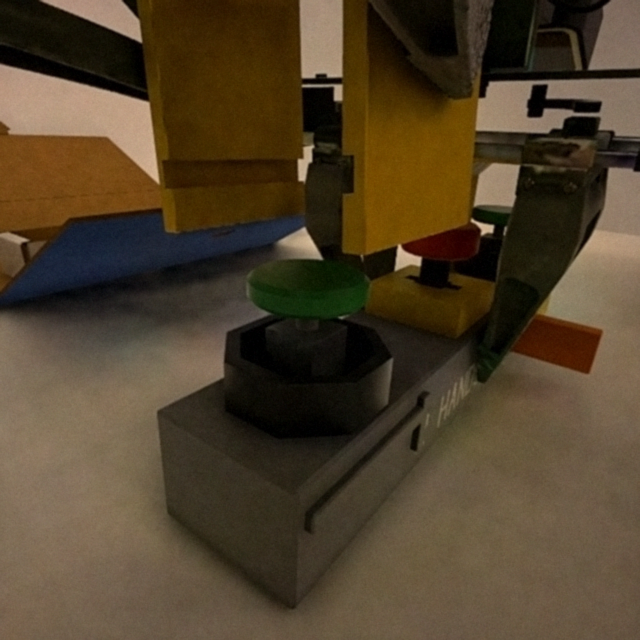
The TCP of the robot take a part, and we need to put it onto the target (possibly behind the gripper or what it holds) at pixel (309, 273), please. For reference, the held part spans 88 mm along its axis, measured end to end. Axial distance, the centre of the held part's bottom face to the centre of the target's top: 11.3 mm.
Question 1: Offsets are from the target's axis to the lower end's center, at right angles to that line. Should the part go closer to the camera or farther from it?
Closer
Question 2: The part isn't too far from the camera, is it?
Yes, it is.
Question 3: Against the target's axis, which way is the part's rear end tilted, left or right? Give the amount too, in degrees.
Left, 4°
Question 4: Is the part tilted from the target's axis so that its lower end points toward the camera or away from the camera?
Toward
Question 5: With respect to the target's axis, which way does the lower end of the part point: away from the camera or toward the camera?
Toward
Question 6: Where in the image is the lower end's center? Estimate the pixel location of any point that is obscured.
(318, 228)
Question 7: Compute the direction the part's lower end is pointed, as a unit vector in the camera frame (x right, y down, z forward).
[0.02, 0.95, 0.32]
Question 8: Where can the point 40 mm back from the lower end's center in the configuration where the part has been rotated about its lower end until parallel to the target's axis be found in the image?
(326, 47)
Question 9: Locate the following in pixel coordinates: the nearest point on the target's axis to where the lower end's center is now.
(311, 229)
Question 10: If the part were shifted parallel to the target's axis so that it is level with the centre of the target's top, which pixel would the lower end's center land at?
(316, 270)
